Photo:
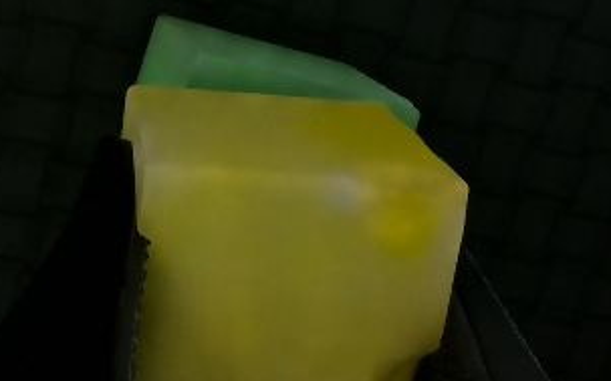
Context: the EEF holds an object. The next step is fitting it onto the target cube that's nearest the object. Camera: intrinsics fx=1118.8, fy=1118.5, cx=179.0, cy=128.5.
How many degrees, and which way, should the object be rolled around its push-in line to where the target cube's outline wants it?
12° clockwise.

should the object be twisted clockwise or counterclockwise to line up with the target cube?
clockwise

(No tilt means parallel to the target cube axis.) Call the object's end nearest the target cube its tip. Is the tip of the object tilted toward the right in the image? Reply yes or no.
yes

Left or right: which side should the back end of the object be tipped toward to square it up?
Right

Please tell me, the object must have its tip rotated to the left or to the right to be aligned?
To the left.

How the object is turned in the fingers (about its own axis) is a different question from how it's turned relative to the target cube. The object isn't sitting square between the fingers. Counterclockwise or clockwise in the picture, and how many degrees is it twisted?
Counterclockwise, 11°

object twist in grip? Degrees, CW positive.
-11°

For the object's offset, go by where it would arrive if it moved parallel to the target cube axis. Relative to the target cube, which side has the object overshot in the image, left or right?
Left

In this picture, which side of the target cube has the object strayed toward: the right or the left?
It has strayed toward the left.

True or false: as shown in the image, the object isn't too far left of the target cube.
False
